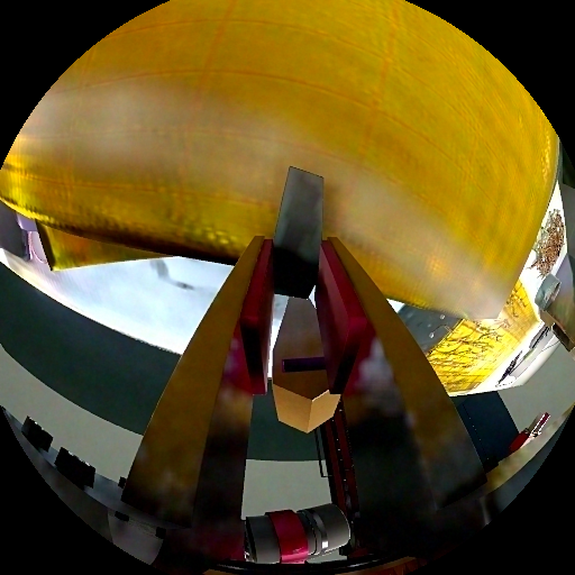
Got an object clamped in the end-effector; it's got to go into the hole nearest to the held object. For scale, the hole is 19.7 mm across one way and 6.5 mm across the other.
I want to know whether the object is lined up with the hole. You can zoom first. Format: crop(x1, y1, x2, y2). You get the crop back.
crop(130, 110, 460, 440)
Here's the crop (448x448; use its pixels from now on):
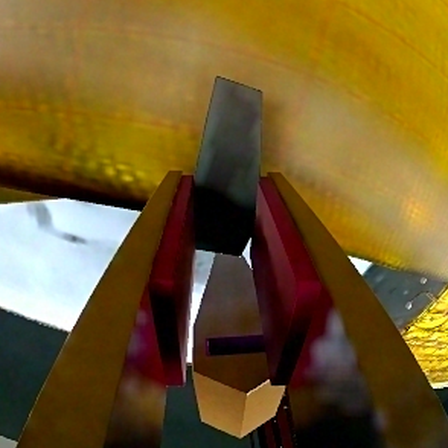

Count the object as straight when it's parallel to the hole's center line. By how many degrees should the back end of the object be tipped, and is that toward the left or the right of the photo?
4°, toward the left.

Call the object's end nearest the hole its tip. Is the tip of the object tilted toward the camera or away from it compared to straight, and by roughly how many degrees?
Toward the camera, 5°

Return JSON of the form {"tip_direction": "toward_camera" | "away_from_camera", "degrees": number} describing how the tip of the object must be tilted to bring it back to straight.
{"tip_direction": "away_from_camera", "degrees": 5}

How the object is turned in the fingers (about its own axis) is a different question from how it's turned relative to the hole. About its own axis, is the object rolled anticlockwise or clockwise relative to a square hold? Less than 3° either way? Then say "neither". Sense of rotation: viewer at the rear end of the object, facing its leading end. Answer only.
neither

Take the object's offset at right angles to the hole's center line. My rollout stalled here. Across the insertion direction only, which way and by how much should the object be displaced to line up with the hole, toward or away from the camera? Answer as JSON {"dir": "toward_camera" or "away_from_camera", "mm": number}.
{"dir": "toward_camera", "mm": 8}
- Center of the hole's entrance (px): (240, 345)
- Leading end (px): (223, 254)
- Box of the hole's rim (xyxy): [208, 334, 274, 355]
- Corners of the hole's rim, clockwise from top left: (208, 338), (270, 334), (274, 350), (208, 355)
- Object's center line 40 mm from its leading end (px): (233, 93)
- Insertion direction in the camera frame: [0.03, 0.83, 0.56]
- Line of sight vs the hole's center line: 35°
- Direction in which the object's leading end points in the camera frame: [-0.04, 0.87, 0.50]
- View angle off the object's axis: 58°
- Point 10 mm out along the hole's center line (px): (241, 324)

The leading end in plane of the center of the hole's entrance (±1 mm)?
No
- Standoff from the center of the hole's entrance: 29 mm
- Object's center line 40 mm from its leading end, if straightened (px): (219, 93)
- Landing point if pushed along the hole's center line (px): (224, 324)
